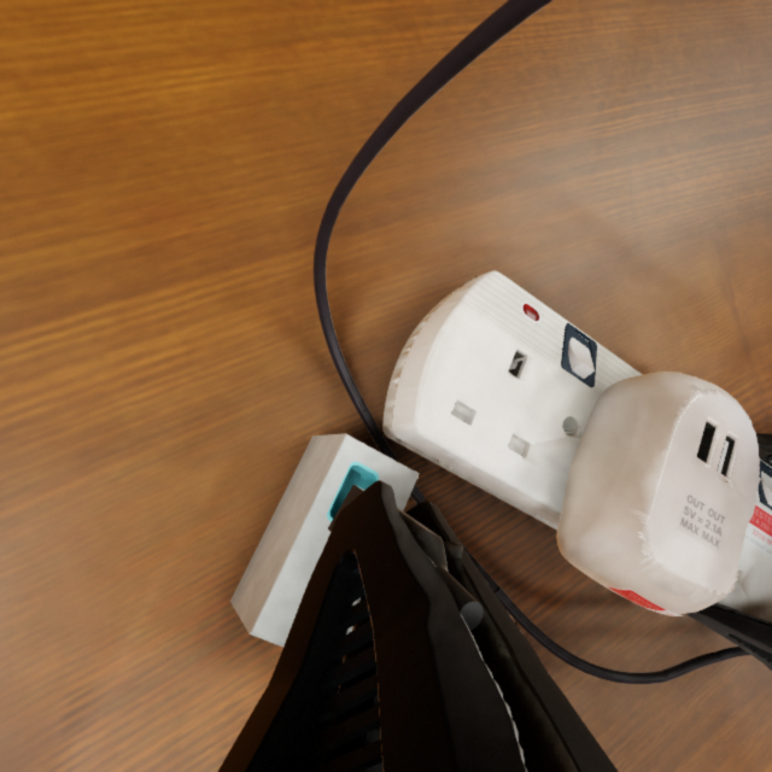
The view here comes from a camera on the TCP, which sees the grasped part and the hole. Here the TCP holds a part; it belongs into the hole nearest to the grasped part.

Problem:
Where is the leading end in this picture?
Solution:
(348, 510)

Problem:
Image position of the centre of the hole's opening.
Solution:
(353, 495)

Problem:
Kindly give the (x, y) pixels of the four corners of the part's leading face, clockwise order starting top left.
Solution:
(353, 483), (368, 491), (342, 536), (327, 528)

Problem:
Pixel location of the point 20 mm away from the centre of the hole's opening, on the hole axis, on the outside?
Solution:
(384, 502)

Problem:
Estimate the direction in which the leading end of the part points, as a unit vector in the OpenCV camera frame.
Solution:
[-0.43, -0.11, 0.90]

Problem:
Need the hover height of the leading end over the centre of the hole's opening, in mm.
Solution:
11.5 mm

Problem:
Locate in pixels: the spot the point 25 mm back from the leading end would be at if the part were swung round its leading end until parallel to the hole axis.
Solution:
(391, 523)

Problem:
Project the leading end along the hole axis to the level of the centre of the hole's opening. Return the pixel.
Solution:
(332, 505)

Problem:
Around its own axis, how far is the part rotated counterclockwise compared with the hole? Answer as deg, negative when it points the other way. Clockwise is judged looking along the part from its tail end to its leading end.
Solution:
-2

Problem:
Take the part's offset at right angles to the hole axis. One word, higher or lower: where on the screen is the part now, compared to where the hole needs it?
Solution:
lower

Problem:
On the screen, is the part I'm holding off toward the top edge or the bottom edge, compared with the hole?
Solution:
bottom

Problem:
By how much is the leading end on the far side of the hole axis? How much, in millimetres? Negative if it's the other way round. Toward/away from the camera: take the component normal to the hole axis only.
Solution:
-4.9

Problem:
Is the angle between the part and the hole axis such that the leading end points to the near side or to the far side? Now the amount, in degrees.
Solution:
Near side, 5 deg

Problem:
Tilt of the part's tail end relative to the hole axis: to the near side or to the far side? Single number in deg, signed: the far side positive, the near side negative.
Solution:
5

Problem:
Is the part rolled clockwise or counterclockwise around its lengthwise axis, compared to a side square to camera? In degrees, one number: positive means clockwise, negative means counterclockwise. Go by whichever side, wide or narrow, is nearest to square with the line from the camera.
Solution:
-11

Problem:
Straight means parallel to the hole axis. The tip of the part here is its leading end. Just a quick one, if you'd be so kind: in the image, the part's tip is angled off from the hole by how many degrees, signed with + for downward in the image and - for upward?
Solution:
-11°

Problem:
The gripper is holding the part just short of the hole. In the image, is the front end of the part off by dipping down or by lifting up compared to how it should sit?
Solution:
up
